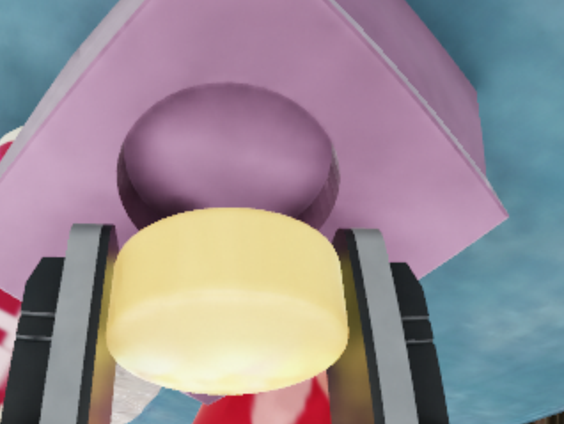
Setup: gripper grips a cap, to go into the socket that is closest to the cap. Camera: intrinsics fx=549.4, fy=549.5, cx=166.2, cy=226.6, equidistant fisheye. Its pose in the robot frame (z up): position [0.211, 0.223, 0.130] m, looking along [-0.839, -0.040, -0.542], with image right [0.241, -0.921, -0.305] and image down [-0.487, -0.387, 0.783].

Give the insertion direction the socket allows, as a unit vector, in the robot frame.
[-0.32, 0.14, -0.94]
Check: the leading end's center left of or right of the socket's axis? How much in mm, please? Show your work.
Leading end at (228, 269), socket at (228, 185)
Gap along the axis ≈ 19.5 mm
Pushed straight in, it lands at (228, 201)
Its miss has a component of 0.4 px left
Scale that way ≈ 5.06 px/mm
Offset = 0.4 / 5.06 = 0.1 mm
Answer: Left, 0.1 mm
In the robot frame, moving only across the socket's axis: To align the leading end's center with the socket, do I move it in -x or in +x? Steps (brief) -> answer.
Move right ≈ 0.1 mm, along [0.34, -0.91, -0.25]
Move away from the camera ≈ -4.0 mm, along [-0.88, -0.40, 0.24]
x: 0.1 × 0.34 + -4.0 × -0.88 = 3.6 mm
Answer: +x
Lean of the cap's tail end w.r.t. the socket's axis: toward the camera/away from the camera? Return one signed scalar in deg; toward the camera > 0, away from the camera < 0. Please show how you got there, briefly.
If it were straight, the cap would be seen about 44° from end-on
It's seen about 58° from end-on
Its tail end leans 58 - 44 = 14° away from the camera, so its leading end points toward the camera
Answer: -14
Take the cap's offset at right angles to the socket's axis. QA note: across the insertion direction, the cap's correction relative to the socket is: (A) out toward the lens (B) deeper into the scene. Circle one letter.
A
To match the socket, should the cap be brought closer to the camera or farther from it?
Closer
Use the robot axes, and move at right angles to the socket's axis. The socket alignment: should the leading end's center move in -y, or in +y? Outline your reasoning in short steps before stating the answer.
Move right ≈ 0.1 mm, along [0.34, -0.91, -0.25]
Move away from the camera ≈ -4.0 mm, along [-0.88, -0.40, 0.24]
y: 0.1 × -0.91 + -4.0 × -0.4 = 1.5 mm
Answer: +y
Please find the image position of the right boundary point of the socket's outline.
(340, 184)
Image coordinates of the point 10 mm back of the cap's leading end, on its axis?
(229, 320)
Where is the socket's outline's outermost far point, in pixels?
(229, 268)
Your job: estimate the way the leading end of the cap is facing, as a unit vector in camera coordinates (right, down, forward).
[0.04, -0.80, 0.59]
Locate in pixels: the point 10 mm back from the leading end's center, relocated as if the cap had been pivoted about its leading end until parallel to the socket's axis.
(228, 312)
